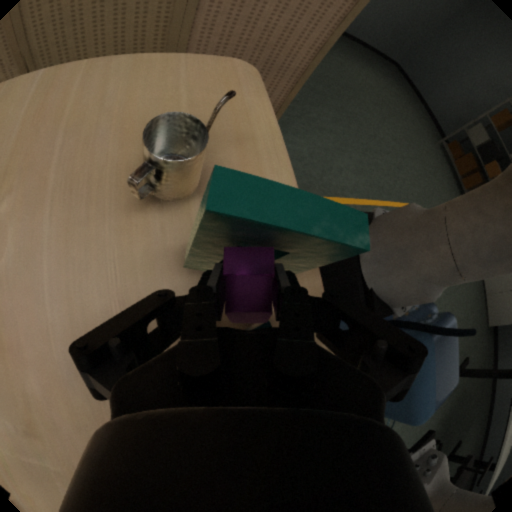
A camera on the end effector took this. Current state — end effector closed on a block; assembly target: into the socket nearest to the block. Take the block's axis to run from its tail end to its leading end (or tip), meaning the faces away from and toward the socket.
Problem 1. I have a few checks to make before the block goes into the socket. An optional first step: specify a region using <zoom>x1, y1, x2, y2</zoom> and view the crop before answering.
<zoom>190, 200, 340, 350</zoom>
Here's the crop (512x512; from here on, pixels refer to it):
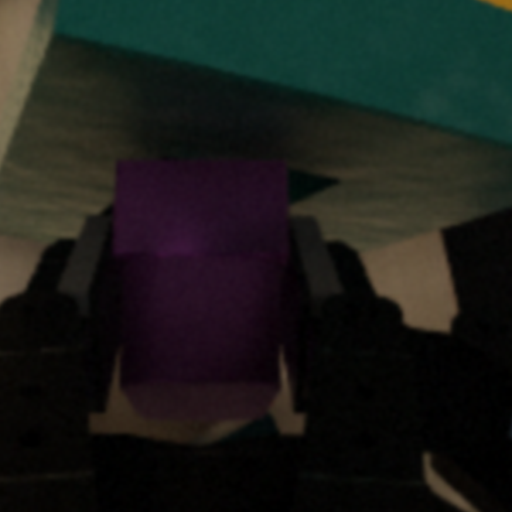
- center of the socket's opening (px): (204, 200)
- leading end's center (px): (201, 220)
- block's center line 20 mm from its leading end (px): (201, 312)
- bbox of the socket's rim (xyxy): [98, 145, 344, 236]
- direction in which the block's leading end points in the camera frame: [-0.01, -0.93, 0.38]
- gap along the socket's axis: 7.7 mm
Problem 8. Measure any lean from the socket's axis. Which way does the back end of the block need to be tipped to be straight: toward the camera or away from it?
The back end needs to be tipped away from the camera.
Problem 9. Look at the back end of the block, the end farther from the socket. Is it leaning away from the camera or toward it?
Toward it
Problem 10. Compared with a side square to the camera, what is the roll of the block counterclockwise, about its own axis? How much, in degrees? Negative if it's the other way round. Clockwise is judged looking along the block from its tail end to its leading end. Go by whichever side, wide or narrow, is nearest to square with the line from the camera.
0
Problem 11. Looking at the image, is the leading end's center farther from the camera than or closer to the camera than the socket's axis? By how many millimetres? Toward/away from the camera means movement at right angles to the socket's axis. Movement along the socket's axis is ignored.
Can't tell exactly from this view: somewhere between 15.0 mm closer and 2.0 mm closer. A closer look or another angle would help.
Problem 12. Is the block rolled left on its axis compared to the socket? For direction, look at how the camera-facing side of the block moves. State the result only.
yes
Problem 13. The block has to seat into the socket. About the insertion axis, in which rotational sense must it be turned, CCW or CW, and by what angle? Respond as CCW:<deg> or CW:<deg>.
CW:20
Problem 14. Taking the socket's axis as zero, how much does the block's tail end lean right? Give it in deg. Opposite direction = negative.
5
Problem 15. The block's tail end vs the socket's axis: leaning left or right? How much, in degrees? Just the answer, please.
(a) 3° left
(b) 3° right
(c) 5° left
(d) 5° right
d
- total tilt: 9°
